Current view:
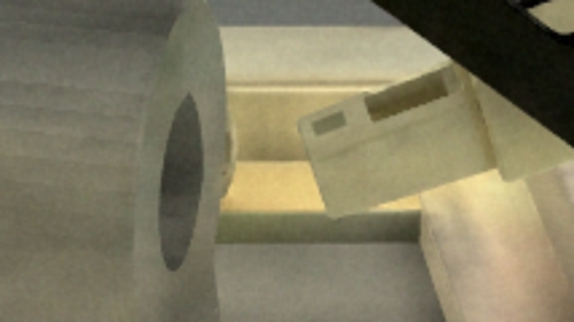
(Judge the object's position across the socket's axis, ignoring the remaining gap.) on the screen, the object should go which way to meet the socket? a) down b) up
a
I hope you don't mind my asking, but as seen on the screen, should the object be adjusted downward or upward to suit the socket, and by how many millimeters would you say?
Downward, 3.2 mm
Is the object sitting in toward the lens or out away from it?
out
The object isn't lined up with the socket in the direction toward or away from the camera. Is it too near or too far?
Too far
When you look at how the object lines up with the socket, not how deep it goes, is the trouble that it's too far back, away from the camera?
Yes
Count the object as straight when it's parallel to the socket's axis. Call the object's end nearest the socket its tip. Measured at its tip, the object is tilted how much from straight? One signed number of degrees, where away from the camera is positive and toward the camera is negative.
-11°
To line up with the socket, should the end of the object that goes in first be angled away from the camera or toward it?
away
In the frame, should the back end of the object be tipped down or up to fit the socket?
down
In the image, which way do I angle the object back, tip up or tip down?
Tip up
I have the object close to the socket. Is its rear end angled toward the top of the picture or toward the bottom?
Top
